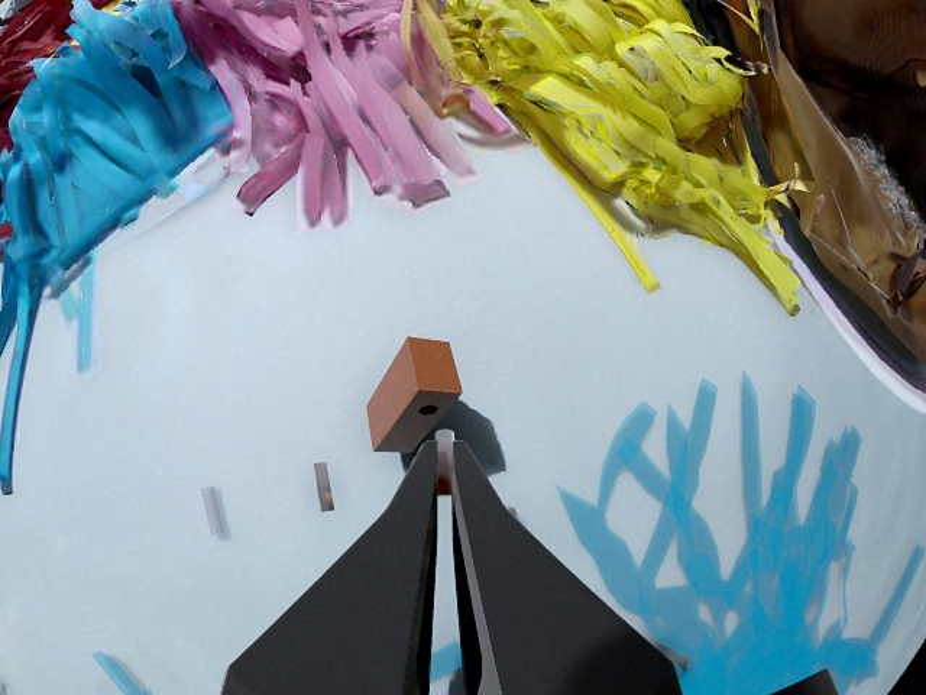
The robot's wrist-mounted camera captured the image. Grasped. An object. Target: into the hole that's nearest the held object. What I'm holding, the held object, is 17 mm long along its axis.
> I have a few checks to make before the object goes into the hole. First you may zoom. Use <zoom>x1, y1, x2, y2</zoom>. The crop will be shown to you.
<zoom>380, 390, 530, 540</zoom>
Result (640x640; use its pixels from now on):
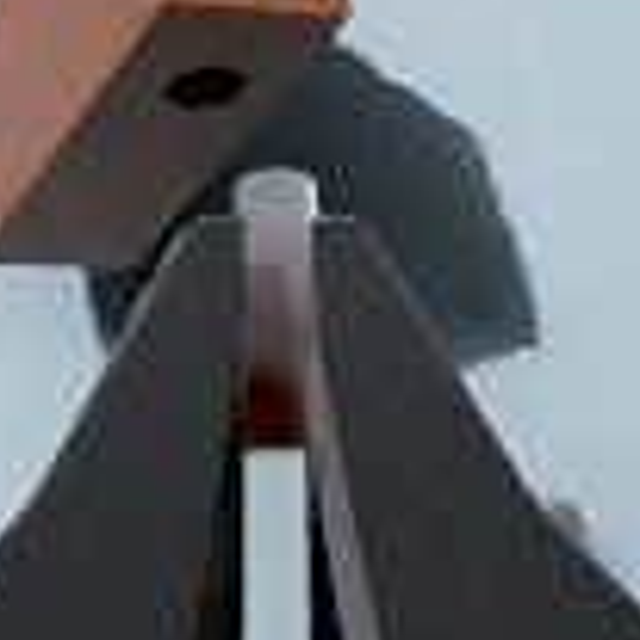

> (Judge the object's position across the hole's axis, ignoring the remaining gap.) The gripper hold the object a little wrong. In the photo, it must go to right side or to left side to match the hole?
Left side

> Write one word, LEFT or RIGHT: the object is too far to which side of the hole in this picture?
RIGHT

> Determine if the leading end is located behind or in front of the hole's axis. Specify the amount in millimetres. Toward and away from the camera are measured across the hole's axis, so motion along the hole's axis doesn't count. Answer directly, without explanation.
5 mm behind

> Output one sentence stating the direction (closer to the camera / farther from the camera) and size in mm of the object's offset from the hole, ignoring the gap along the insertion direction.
The object is 5 mm farther from the camera.

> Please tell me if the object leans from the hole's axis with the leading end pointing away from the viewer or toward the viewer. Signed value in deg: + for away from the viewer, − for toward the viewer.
1

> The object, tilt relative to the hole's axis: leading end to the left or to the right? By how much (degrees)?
12° right

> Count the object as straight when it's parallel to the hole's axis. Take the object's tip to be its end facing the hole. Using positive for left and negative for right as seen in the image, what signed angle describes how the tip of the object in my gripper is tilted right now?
-12°
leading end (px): (276, 185)
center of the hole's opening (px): (205, 88)
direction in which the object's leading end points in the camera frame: [-0.02, -0.81, 0.59]
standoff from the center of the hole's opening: 5 mm
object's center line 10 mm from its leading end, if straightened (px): (312, 333)
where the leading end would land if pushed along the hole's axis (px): (259, 116)
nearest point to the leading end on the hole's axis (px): (221, 159)
